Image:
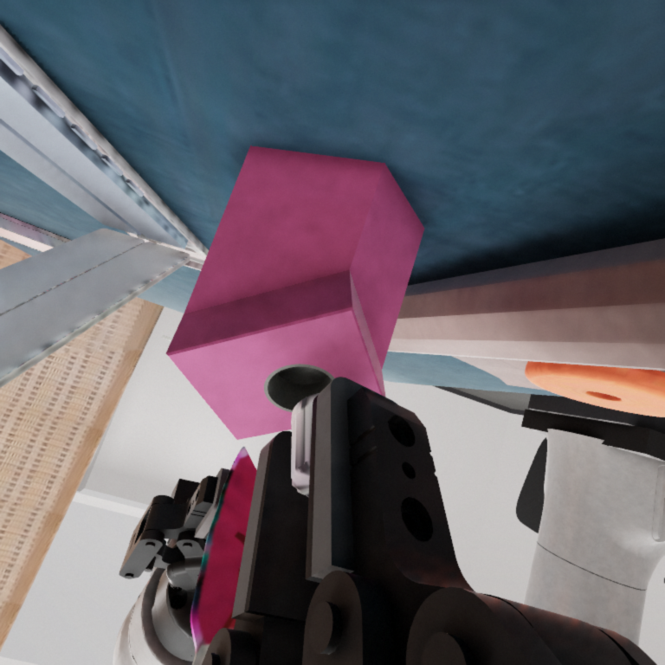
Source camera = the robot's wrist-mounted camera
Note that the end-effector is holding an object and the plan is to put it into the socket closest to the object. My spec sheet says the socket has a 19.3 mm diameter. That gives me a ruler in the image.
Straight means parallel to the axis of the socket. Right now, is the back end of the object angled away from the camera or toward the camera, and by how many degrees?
Toward the camera, 5 degrees
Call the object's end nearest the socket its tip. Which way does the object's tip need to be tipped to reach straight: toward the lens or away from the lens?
Toward the lens, by 5°.
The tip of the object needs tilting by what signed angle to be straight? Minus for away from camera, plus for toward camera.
+5°
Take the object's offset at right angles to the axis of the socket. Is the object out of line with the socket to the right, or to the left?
right
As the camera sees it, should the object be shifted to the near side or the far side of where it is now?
the far side
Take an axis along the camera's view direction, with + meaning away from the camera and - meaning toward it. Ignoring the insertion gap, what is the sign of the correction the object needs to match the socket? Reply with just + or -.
+
